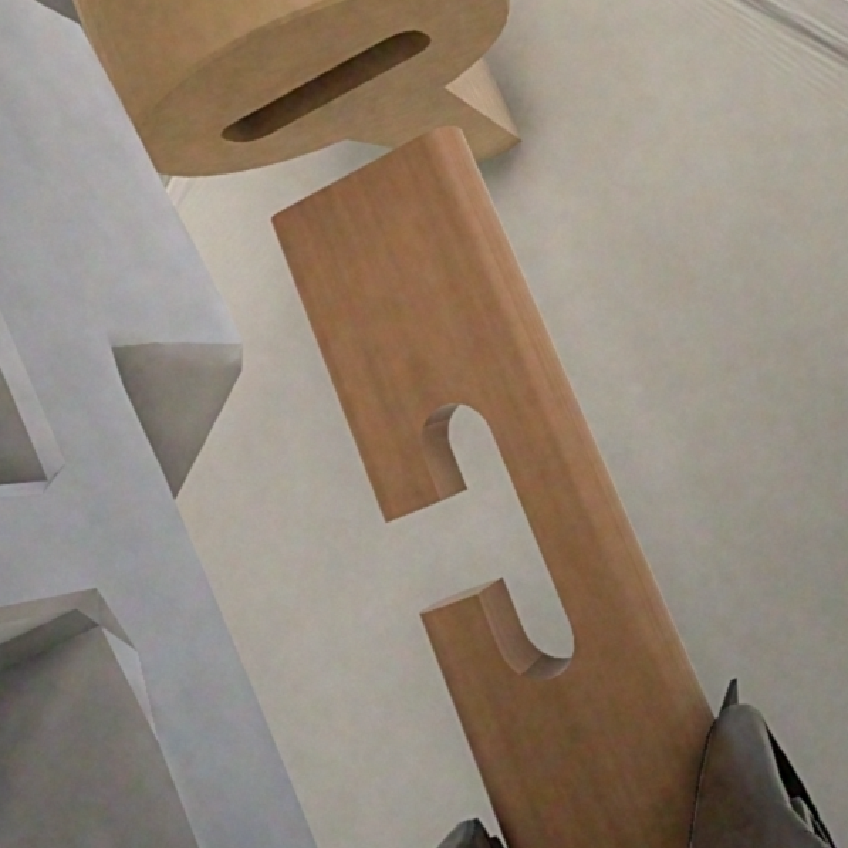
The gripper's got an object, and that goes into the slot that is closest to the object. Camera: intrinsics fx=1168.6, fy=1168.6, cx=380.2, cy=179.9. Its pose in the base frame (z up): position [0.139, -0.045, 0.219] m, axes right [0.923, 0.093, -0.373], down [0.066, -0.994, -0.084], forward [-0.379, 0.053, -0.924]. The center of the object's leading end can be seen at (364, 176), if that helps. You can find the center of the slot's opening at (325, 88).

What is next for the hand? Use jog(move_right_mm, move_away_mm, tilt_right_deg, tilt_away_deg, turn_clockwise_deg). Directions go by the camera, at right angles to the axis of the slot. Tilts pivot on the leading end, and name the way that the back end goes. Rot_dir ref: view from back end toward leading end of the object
jog(-0.3, -0.4, 1, 1, 4)

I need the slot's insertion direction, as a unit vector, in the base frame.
[-0.49, 0.87, 0.00]

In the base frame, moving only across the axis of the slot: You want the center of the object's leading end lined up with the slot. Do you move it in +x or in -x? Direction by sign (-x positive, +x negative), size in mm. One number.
0.2

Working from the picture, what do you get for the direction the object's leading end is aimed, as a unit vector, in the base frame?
[-0.49, 0.87, -0.02]

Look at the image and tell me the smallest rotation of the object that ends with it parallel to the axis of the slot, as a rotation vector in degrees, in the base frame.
[1, 1, 0]

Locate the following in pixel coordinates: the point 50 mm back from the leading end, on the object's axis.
(519, 560)

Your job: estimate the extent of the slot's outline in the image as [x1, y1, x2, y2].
[220, 31, 429, 142]

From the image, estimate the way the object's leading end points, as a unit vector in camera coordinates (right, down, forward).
[-0.37, -0.90, 0.25]

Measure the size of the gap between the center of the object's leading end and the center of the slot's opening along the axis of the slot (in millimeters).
12.7 mm

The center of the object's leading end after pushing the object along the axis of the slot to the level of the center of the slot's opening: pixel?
(327, 88)

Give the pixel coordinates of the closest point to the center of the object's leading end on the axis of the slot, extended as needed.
(361, 176)
